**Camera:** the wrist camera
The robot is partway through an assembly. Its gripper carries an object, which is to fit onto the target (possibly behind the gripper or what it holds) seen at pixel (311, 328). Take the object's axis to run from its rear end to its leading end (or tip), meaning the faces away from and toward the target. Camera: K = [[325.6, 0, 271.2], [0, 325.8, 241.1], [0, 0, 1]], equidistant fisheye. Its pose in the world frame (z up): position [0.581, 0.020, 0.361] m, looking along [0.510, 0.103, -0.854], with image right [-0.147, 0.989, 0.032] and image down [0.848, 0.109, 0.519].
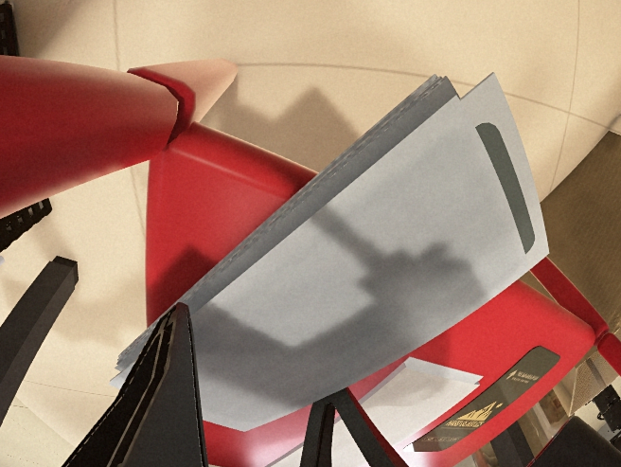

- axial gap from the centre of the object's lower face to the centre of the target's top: 0.0088 m
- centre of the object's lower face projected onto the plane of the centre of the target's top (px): (320, 318)
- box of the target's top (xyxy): [112, 82, 524, 432]

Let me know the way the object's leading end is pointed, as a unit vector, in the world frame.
[-0.10, -0.05, -0.99]

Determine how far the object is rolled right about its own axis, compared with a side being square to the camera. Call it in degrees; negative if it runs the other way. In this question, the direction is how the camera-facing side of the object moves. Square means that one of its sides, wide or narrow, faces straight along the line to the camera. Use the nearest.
-30

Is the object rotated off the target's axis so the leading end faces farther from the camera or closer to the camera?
closer
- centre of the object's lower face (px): (324, 335)

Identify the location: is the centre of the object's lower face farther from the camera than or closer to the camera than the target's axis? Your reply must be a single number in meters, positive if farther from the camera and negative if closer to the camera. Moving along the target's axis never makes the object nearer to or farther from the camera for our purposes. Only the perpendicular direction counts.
-0.0046
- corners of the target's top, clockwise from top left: (112, 369), (441, 82), (524, 255), (242, 432)

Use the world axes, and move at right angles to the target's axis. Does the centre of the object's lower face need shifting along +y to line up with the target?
no

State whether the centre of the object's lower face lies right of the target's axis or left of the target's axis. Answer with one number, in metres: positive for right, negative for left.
0.0041

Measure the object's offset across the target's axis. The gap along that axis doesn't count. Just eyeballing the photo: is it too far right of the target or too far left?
It's too far right.

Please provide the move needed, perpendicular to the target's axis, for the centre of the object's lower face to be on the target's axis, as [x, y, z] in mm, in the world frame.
[5.8, -2.2, 0.0]

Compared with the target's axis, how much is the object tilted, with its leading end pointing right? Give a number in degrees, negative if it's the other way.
-1

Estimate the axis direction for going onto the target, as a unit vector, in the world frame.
[0.00, 0.00, -1.00]

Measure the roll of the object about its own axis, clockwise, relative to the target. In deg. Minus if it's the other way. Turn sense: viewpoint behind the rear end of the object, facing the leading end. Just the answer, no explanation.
0
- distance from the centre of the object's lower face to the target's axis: 0.0062 m
